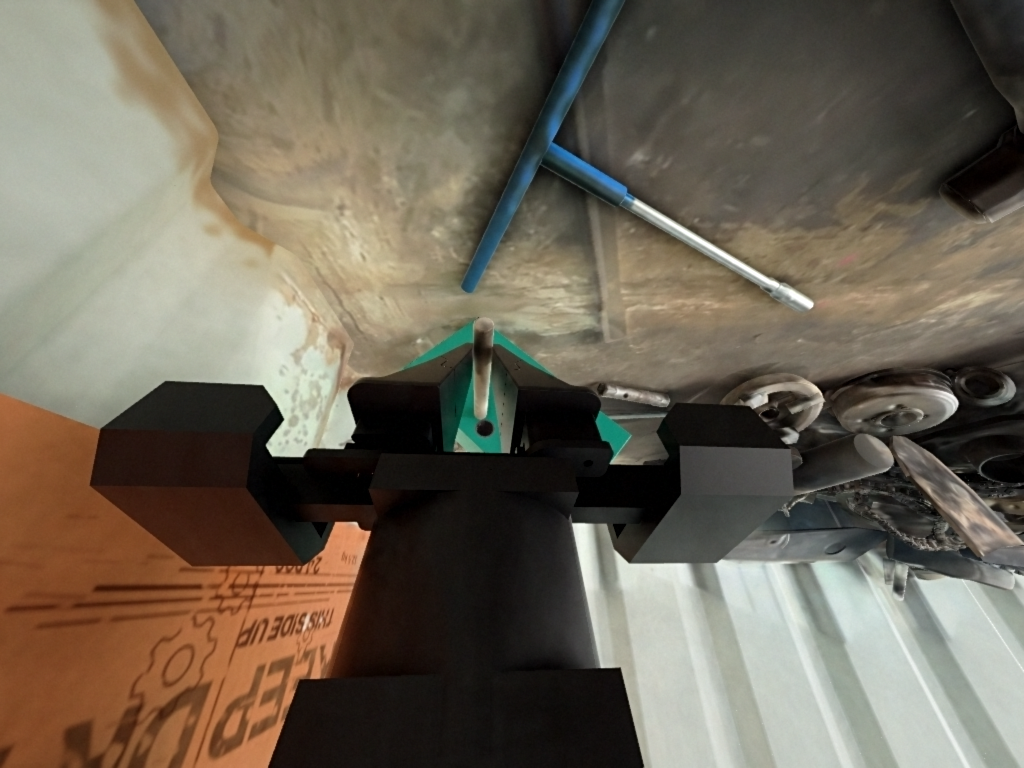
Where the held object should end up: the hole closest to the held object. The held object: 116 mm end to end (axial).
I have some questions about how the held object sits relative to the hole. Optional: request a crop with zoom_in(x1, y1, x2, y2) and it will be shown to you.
zoom_in(430, 360, 530, 460)
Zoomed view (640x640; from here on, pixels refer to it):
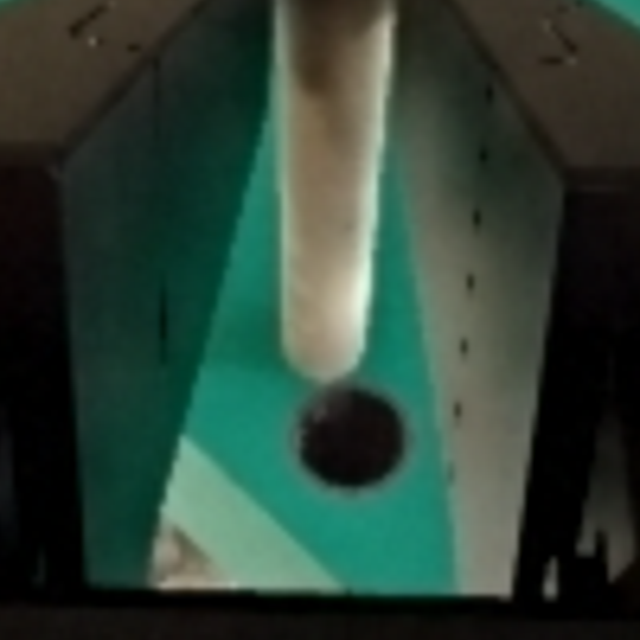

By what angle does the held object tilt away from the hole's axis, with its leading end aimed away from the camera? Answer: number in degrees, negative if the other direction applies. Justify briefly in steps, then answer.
If it were straight, the held object would be seen about 27° from end-on
It's seen about 22° from end-on
Its back end leans 27 - 22 = 5° toward the camera, so its leading end points away from the camera
Final answer: 5

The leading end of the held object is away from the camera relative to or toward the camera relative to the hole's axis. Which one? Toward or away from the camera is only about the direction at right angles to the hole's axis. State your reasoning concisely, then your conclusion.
Leading end at (323, 346), hole at (351, 438)
Gap along the axis ≈ 5.6 mm
Pushed straight in, it lands at (322, 366)
Its miss has a component of 70.2 px away from the camera
Scale that way ≈ 7.18 px/mm
Offset = 70.2 / 7.18 = 9.8 mm
Final answer: Away

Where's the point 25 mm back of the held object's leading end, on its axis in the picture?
(326, 265)

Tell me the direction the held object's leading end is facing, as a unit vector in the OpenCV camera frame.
[-0.10, 0.46, 0.88]
